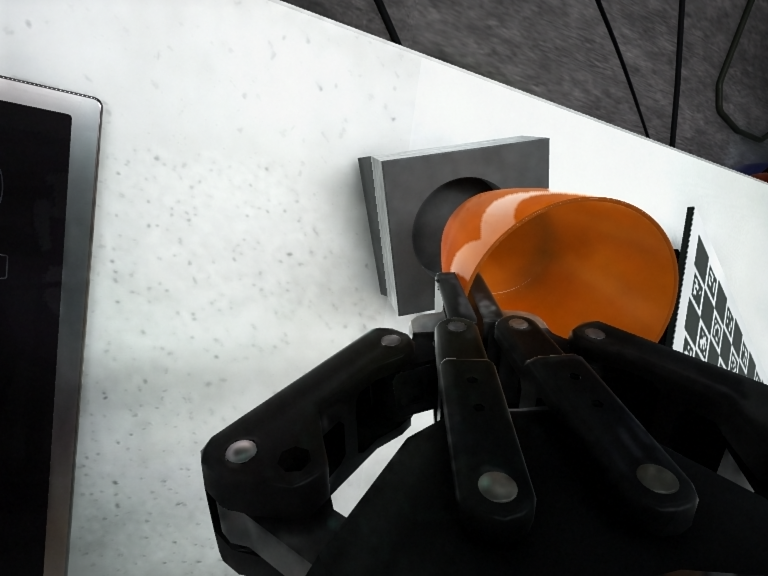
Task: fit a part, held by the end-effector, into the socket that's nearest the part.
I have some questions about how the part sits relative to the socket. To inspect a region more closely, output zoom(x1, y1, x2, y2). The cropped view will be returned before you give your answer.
zoom(370, 50, 650, 330)
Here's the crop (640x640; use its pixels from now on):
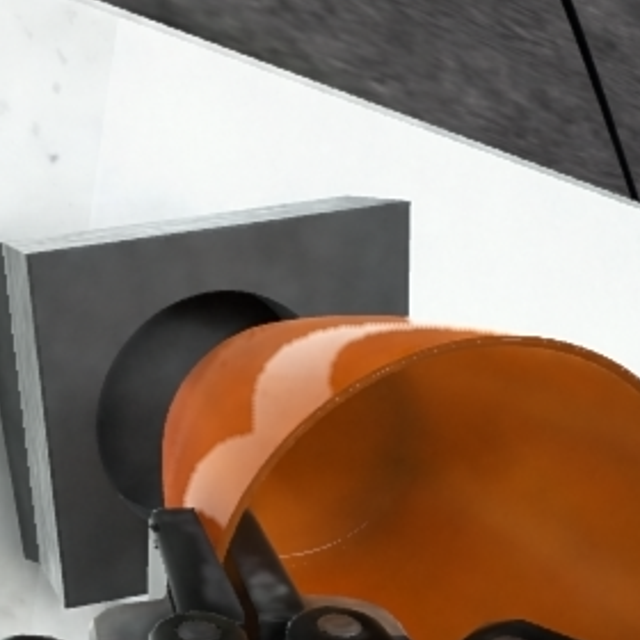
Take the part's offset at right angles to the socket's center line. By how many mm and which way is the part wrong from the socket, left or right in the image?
3 mm right
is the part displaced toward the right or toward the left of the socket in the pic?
toward the right
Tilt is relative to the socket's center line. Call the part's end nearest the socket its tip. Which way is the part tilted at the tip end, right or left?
Right
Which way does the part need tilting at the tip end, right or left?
Left
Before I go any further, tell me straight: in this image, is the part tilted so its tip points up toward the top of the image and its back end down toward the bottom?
Yes
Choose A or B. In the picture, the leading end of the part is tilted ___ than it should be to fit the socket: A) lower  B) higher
B
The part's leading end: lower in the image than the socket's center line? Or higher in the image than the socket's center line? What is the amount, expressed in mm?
Higher, 2 mm
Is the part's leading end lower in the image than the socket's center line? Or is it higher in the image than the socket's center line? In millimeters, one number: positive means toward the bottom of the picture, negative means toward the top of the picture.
-2
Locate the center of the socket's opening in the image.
(218, 418)
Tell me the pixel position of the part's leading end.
(273, 435)
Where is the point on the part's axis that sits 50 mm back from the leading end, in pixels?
(374, 523)
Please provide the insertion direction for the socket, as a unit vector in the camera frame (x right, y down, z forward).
[-0.19, -0.33, 0.93]
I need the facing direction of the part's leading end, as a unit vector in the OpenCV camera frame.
[-0.15, -0.39, 0.91]
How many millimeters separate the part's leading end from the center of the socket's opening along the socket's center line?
27 mm
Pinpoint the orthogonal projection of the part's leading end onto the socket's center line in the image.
(260, 446)
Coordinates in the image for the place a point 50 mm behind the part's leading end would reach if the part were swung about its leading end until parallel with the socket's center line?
(387, 505)
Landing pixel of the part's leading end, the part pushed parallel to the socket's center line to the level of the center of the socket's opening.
(229, 408)
